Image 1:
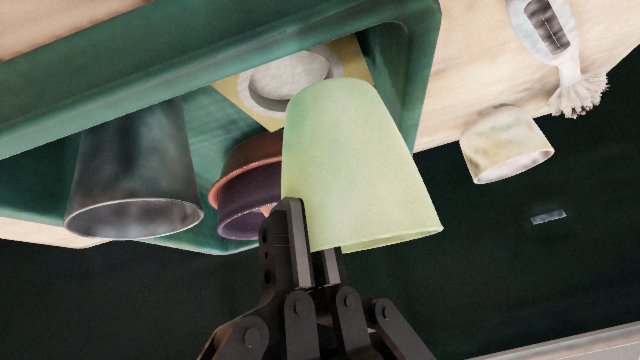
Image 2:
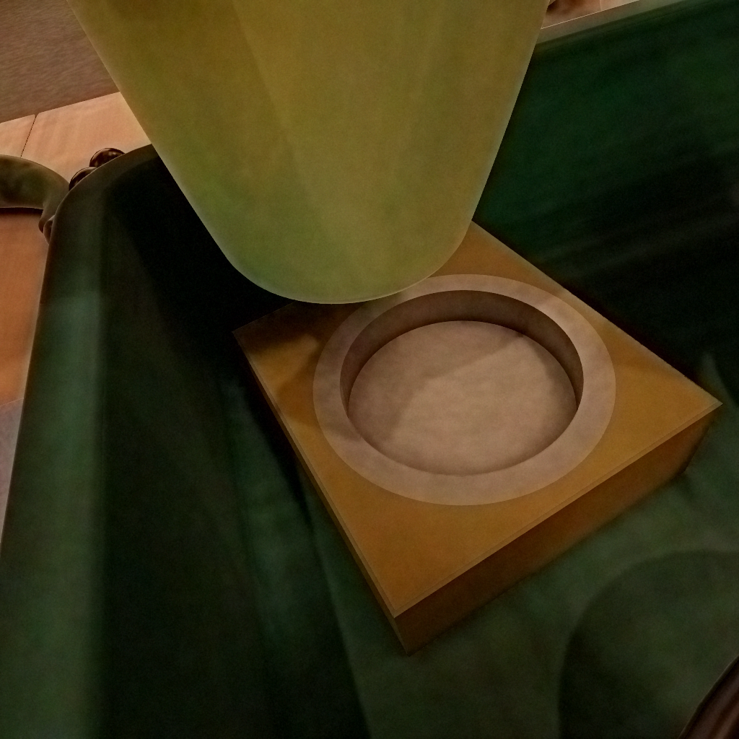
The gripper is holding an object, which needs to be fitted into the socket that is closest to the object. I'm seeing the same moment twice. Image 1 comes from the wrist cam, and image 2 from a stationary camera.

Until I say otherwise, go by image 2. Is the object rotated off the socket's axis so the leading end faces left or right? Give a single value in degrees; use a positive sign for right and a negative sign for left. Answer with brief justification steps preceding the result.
Leading end at (344, 222)
30 mm back along its center line: (329, 81)
If it were straight, that would be at (313, 79)
The difference has a component of 16.0 px right
At about 5.62 px/mm, that's 16.0 / 5.62 = 2.8 mm
Its tail end leans asin(2.8 / 30) = 5° that way, so its leading end points left
=> -5
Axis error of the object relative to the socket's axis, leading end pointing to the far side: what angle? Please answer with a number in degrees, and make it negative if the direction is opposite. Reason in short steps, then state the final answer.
Leading end at (344, 222)
30 mm back along its center line: (329, 81)
If it were straight, that would be at (313, 79)
The difference has a component of 3.8 px to the near side
At about 2.22 px/mm, that's 3.8 / 2.22 = 1.7 mm
Its tail end leans asin(1.7 / 30) = 3° that way, so its leading end points to the far side
=> +3
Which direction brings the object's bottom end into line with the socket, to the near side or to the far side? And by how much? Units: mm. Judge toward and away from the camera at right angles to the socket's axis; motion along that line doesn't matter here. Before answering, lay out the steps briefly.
Image 2: leading end at (344, 222), socket at (456, 369)
Image 1: leading end at (330, 104), socket at (292, 85)
Let g be the gap along the axis, d the offset away from image 2's camera, and s the offset to the right in image 2
s ≈ -21.2 mm
In image 2 it looks 33.5 mm out along the axis: 0.65 g + 0.76 d + 0.09 s = 33.5
In image 1 it looks 19.0 mm across the axis (right is positive): 0.99 d - 0.15 s = 19.0
Solving: g = 35.8 mm, d = 16.0 mm
=> 16.0 mm to the near side
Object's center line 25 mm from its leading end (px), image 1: (339, 143)
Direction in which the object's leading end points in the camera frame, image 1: [-0.18, -0.94, 0.29]
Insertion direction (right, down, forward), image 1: [-0.24, -0.90, 0.37]
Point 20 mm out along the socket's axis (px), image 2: (454, 310)
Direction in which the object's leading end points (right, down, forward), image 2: [0.05, 0.61, 0.79]
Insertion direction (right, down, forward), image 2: [0.15, 0.65, 0.75]
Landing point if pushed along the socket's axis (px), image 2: (368, 335)
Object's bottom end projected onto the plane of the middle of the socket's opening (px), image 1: (316, 58)
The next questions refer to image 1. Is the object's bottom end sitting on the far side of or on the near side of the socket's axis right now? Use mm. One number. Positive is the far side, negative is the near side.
-17.4
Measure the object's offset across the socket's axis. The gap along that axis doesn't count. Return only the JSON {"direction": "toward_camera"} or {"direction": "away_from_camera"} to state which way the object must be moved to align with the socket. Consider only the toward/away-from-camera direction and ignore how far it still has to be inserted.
{"direction": "away_from_camera"}
